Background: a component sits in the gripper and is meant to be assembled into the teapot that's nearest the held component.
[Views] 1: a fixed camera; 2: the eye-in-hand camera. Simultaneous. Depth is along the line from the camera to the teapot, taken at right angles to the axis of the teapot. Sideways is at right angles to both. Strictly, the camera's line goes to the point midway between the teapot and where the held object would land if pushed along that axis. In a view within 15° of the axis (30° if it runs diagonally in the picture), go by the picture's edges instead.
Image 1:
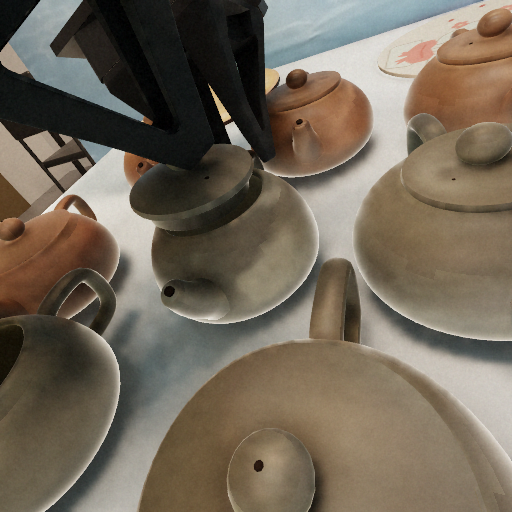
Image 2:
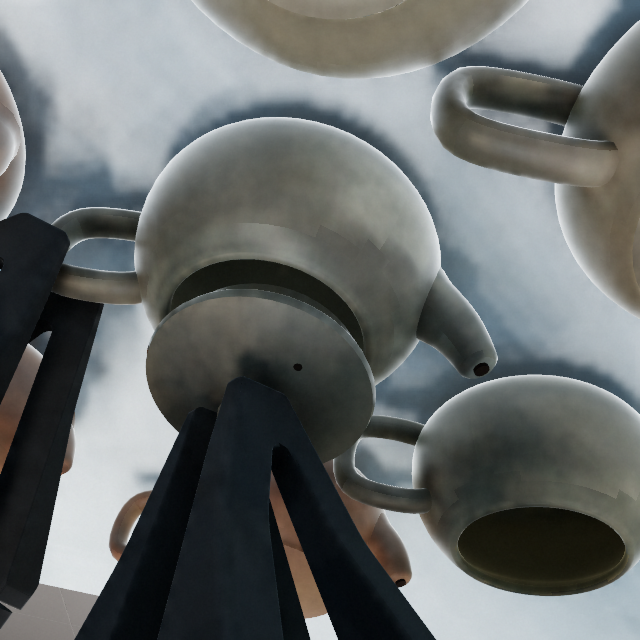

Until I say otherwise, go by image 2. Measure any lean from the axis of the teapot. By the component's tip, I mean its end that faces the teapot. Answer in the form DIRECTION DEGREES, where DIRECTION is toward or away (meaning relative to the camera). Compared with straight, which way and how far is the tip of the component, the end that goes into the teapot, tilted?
away 6.1

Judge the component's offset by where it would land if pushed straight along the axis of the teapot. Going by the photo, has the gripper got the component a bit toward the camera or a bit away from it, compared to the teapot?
A bit away from the camera, 4 mm.

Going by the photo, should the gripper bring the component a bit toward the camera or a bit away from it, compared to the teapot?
A bit toward the camera, 4 mm.

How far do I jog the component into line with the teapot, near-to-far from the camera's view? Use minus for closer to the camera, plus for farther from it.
-4 mm

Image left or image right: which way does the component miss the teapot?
Image right

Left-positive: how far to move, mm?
2 mm

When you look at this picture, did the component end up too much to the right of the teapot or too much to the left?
right
